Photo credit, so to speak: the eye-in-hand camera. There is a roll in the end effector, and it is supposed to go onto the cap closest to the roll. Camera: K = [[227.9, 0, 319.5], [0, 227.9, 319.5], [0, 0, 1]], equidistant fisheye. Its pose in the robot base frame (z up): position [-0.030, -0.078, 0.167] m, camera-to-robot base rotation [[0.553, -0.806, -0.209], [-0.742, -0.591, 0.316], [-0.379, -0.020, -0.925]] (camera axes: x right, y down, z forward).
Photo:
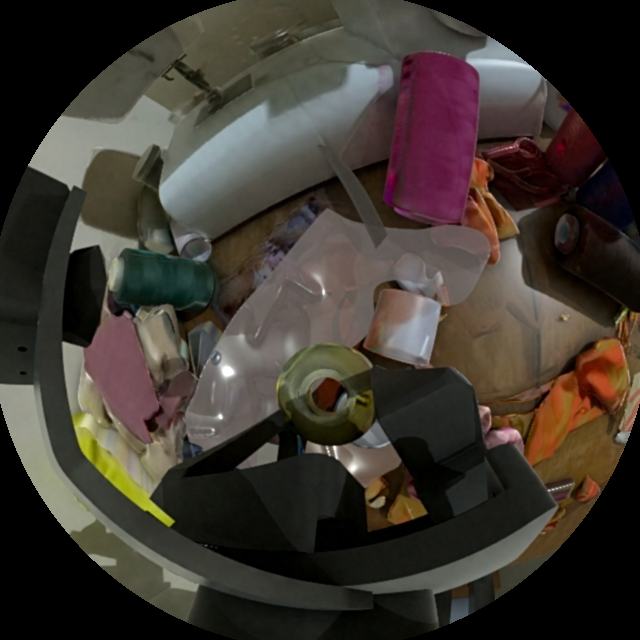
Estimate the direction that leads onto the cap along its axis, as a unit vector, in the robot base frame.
[0.00, 0.00, -1.00]

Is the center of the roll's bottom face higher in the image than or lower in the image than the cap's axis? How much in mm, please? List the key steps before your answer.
Leading end at (330, 393), cap at (368, 418)
Gap along the axis ≈ 10.9 mm
Pushed straight on, it lands at (336, 388)
Its miss has a component of 26.6 px up in the image
Scale that way ≈ 1.53 px/mm
Offset = 26.6 / 1.53 = 17.4 mm
Answer: Higher, 17.4 mm

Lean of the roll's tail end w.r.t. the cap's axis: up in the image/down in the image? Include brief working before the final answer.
Leading end at (330, 393)
10 mm back along its center line: (325, 397)
If it were straight, that would be at (323, 398)
The difference has a component of 1.4 px up in the image
At about 1.78 px/mm, that's 1.4 / 1.78 = 0.8 mm
Its tail end leans asin(0.8 / 10) = 5° that way, so its leading end points down in the image
Answer: Up

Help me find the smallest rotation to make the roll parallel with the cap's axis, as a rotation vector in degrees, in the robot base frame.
[-3, -8, 0]

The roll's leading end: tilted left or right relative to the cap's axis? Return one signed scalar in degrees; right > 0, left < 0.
-7

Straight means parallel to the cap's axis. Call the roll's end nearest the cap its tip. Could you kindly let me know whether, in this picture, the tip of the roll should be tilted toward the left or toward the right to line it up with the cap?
The tip should be tilted toward the right.

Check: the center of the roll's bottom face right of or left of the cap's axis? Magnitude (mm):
Left, 20.4 mm

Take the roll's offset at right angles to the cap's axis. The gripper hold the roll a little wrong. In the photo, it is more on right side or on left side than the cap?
Left side

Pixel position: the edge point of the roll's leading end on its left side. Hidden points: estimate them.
(283, 388)

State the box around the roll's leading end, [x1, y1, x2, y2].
[283, 343, 381, 440]

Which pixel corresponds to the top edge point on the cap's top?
(369, 383)

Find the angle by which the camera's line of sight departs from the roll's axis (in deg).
18°

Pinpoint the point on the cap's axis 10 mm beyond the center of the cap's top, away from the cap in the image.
(364, 425)

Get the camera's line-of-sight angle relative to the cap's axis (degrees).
25°

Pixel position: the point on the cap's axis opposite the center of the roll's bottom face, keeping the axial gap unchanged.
(364, 425)
